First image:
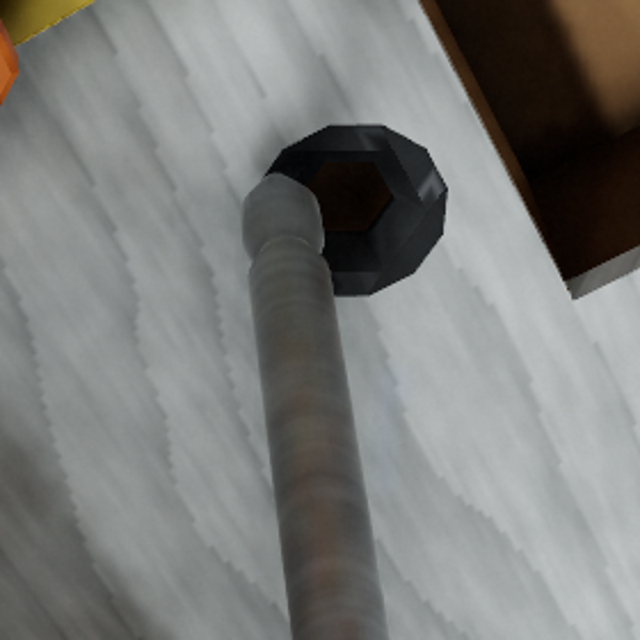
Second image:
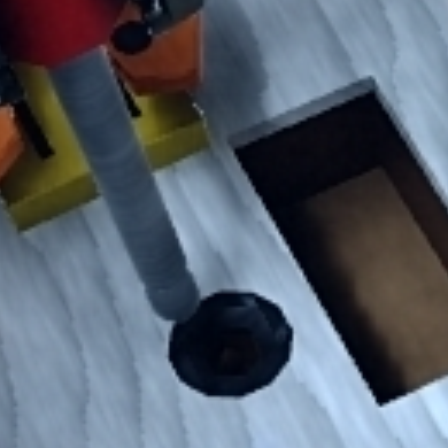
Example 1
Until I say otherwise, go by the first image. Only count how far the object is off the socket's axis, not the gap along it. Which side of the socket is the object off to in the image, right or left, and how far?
Left, 3.4 mm

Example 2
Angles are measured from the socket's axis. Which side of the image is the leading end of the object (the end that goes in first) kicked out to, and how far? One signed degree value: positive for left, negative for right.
-2°

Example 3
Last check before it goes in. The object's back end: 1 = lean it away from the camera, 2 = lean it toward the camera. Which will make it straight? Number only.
2

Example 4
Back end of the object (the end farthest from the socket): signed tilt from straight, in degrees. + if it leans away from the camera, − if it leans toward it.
4°

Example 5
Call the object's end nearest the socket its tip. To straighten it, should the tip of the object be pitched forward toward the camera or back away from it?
The tip should be pitched back away from the camera.

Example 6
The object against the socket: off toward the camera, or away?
toward the camera

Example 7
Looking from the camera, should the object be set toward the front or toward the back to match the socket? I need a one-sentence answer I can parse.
It should be set toward the back.
